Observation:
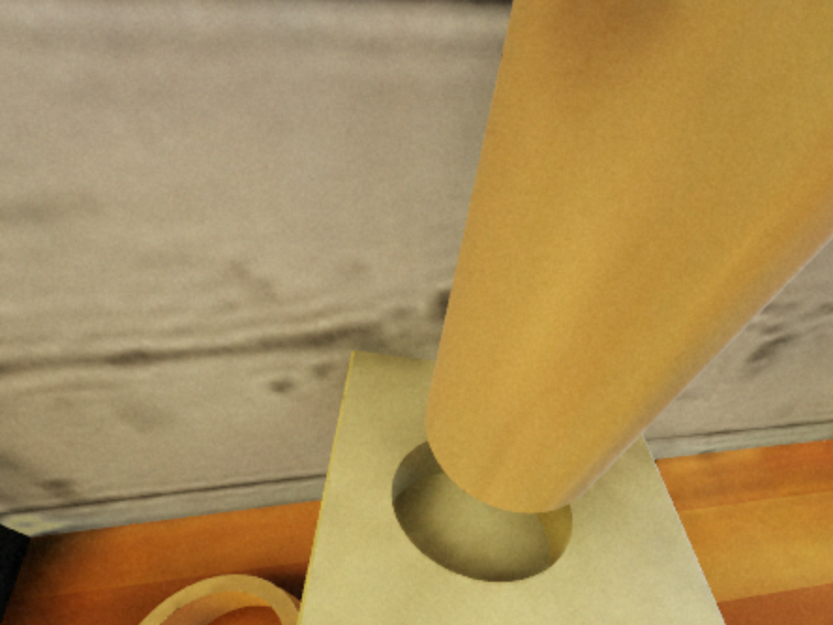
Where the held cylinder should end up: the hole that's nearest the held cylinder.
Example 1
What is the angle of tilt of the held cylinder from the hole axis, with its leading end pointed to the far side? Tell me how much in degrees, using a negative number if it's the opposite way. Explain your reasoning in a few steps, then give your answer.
If it were straight, the held cylinder would be seen about 52° from end-on
It's seen about 36° from end-on
Its rear end leans 52 - 36 = 16° to the near side, so its leading end points to the far side
Answer: 16
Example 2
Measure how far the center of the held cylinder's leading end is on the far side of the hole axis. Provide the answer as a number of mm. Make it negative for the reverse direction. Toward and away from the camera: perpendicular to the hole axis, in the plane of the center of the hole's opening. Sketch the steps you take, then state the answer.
Leading end at (519,426), hole at (487,498)
Gap along the axis ≈ 14.4 mm
Pushed straight in, it lands at (493,485)
Its miss has a component of 14.4 px to the far side
Scale that way ≈ 4.24 px/mm
Offset = 14.4 / 4.24 = 3.4 mm
Answer: 3.4
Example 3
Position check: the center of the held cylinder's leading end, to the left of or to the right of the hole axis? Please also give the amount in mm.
Right, 0.1 mm
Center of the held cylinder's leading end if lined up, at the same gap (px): (513,439)
